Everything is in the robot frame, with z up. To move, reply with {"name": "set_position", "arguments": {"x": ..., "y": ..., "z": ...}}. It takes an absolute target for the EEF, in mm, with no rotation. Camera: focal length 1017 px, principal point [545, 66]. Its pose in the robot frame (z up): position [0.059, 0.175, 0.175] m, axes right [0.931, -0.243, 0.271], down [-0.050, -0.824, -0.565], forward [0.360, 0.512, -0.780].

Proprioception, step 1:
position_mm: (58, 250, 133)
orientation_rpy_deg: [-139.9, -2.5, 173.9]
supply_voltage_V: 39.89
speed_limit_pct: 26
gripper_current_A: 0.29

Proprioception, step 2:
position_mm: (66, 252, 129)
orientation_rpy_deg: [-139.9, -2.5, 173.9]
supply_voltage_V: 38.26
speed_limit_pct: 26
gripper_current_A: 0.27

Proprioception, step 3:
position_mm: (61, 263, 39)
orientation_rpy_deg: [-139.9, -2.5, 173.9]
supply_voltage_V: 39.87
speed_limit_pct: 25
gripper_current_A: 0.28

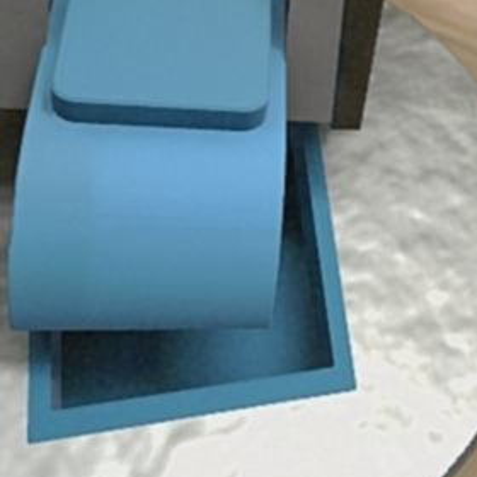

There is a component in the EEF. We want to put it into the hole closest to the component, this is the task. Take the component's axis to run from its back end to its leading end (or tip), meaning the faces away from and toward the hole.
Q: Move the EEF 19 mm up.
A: {"name": "set_position", "arguments": {"x": 61, "y": 263, "z": 58}}
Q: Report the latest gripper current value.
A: 0.28 A
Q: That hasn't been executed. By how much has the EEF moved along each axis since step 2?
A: (-5, 11, -90)
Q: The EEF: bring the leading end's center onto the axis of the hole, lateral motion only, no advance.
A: {"name": "set_position", "arguments": {"x": 65, "y": 261, "z": 39}}
